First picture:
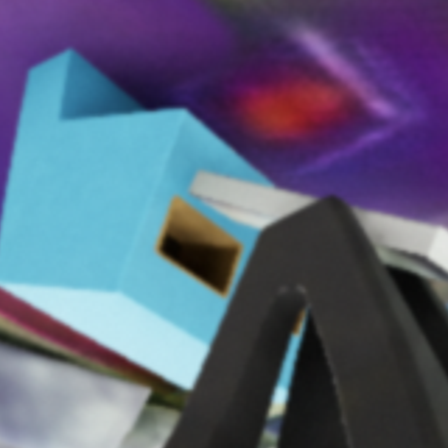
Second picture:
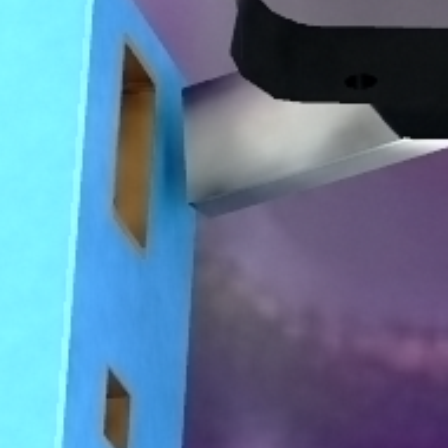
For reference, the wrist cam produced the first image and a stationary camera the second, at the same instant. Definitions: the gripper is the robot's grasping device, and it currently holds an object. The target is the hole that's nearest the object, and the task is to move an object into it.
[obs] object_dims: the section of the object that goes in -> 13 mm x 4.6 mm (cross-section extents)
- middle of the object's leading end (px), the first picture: (219, 196)
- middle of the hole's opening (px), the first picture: (201, 248)
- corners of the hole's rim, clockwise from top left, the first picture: (177, 198), (240, 245), (224, 295), (158, 251)
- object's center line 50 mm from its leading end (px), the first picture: (433, 253)
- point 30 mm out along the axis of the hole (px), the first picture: (338, 251)
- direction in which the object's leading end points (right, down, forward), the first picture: [-0.75, -0.14, 0.65]
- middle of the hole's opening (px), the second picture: (135, 146)
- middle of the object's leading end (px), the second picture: (196, 153)
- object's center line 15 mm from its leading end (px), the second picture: (327, 113)
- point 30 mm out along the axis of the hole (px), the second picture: (430, 118)
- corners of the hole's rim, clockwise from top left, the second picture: (125, 39), (155, 85), (145, 252), (113, 208)
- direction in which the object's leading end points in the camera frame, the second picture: [-0.85, 0.26, 0.46]
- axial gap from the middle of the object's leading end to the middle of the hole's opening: 3 mm
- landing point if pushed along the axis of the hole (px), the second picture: (163, 156)
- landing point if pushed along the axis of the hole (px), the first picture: (205, 197)

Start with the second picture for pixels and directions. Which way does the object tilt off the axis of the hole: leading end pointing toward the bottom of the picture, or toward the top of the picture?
down

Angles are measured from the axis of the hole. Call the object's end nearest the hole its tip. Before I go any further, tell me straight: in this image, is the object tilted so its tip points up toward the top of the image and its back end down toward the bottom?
No

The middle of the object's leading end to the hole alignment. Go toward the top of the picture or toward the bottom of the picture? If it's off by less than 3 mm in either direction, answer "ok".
ok

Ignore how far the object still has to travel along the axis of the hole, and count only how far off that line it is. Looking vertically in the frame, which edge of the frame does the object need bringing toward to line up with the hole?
The top edge

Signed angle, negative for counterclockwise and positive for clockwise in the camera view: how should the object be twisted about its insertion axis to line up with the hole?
4°

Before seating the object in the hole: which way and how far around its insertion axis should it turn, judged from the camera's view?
clockwise 4°

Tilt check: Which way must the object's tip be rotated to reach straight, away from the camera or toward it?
The tip must be rotated 10° toward the camera.

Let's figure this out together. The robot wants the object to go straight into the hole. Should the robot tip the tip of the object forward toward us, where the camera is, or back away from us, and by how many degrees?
Forward toward us, 10 degrees.

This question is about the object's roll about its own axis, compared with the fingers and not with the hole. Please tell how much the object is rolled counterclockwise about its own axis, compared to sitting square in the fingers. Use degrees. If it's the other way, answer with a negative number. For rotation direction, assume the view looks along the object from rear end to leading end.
+2

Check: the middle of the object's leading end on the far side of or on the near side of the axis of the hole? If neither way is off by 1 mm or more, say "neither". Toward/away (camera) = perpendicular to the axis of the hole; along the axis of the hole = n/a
far side

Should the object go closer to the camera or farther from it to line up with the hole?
Closer
